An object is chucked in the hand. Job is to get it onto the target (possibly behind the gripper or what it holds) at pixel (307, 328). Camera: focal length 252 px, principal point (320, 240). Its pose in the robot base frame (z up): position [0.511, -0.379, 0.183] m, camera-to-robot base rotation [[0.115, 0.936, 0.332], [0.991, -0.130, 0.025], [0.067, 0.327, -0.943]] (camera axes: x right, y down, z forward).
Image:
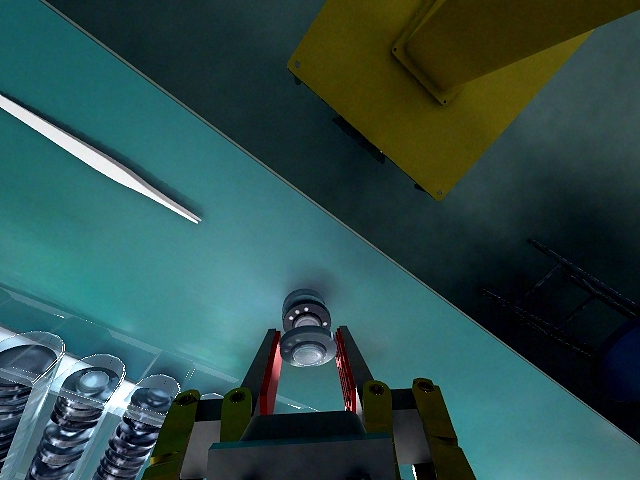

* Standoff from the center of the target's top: 23.3 mm
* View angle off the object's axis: 55°
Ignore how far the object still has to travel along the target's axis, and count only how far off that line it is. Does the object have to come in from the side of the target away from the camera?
No
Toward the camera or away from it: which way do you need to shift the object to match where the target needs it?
Away
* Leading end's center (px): (308, 343)
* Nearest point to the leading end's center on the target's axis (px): (308, 352)
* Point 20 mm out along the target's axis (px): (307, 348)
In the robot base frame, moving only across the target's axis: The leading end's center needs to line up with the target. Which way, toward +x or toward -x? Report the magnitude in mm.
+x, 6.7 mm
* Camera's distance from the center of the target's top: 19.5 cm
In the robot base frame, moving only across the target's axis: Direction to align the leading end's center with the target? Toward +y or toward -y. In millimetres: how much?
-y, 1.0 mm
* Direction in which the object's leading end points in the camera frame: [-0.07, -0.54, 0.84]
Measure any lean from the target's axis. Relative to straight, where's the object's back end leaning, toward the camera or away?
It's leaning away from the camera.
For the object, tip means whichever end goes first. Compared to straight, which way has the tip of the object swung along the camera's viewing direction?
Toward the camera
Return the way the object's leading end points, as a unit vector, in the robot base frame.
[-0.24, 0.03, -0.97]
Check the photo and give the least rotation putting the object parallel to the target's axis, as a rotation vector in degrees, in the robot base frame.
[-1, -14, 0]
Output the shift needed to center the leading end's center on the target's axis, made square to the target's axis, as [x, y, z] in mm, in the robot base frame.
[6.7, -1.0, 0.0]
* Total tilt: 14°
